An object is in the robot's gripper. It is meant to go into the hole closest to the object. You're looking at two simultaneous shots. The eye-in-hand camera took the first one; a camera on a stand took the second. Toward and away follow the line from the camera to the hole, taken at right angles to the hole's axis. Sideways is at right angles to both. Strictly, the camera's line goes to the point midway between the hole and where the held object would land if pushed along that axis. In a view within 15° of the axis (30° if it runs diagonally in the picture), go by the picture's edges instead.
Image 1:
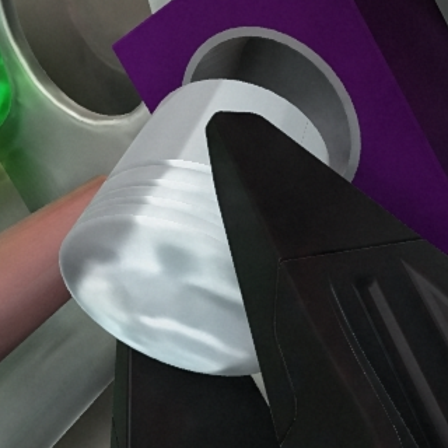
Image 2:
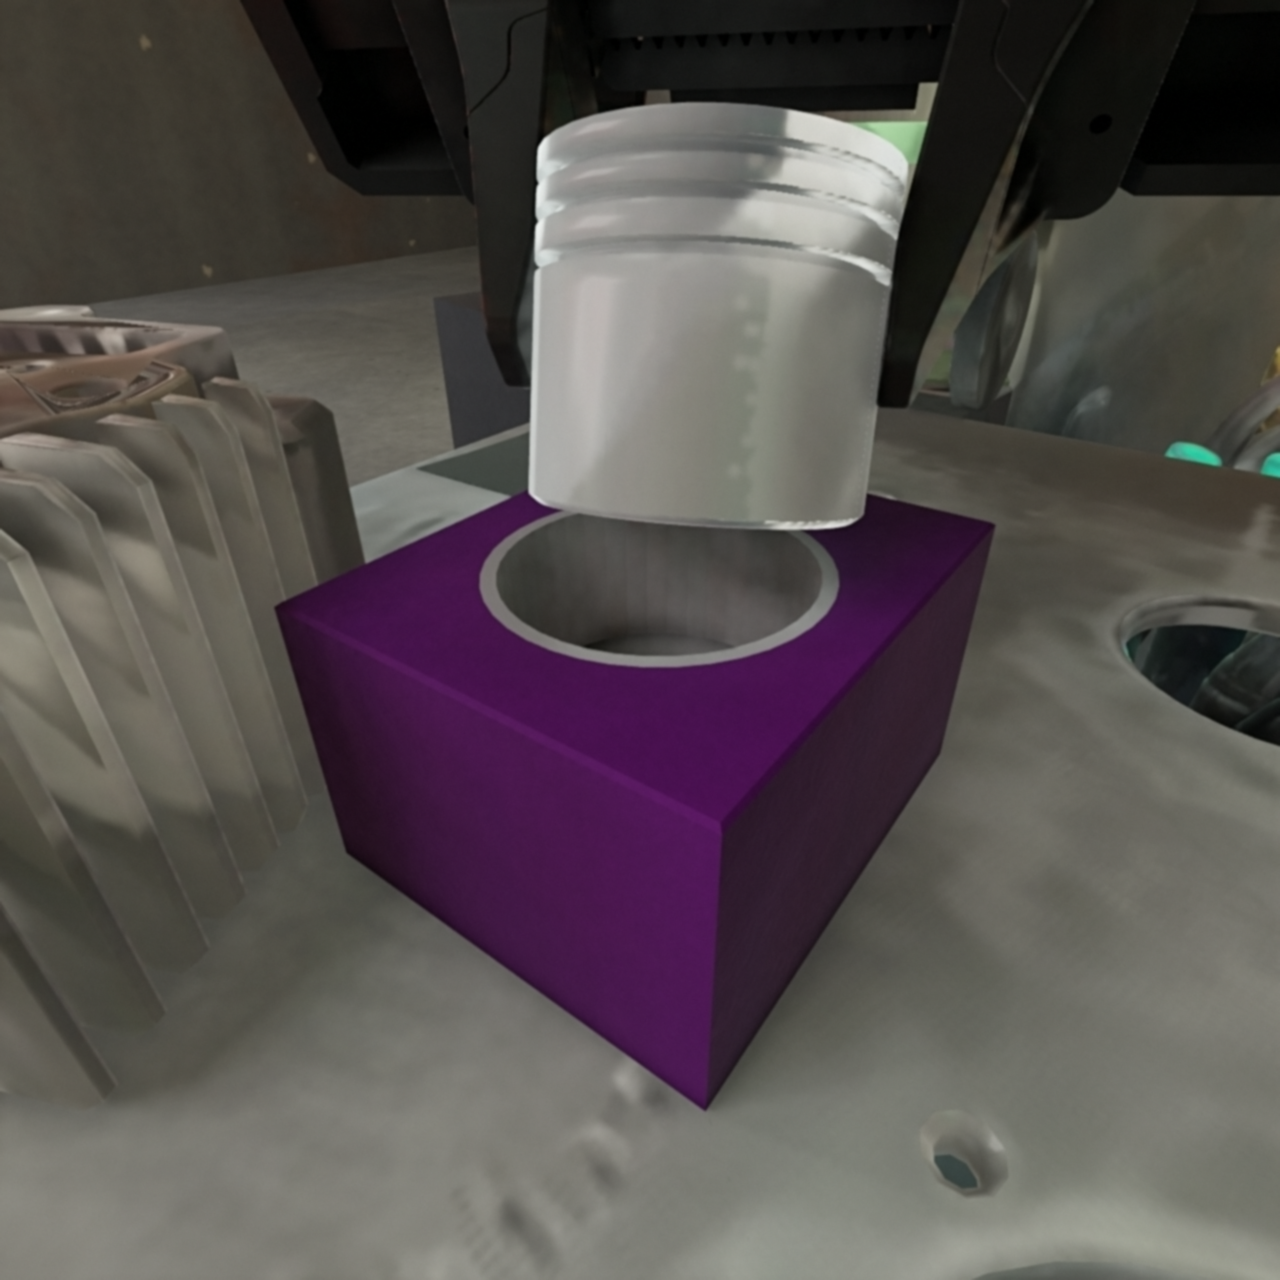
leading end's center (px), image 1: [237, 156]
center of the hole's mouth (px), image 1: [262, 126]
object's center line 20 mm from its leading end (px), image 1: [210, 217]
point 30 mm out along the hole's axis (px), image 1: [189, 185]
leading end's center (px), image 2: [693, 507]
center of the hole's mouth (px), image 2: [658, 566]
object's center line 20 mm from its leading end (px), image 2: [705, 353]
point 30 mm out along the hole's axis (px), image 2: [658, 349]
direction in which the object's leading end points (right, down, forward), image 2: [-0.06, 0.97, 0.25]
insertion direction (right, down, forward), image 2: [0.01, 0.84, 0.54]
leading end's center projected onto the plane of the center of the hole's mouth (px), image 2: [692, 566]
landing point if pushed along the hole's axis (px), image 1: [256, 140]
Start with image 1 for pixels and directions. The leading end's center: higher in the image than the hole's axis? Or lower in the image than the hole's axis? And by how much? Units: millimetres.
lower, 1.8 mm
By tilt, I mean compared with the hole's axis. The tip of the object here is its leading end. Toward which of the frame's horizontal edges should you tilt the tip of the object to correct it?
Toward the bottom edge
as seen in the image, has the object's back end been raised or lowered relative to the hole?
it's been lowered.
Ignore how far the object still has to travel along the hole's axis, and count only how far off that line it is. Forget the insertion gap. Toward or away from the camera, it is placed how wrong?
Too far away from the camera
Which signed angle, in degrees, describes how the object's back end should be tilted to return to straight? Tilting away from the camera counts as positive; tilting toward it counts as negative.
+3°
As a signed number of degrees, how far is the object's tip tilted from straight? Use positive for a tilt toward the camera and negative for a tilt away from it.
-3°
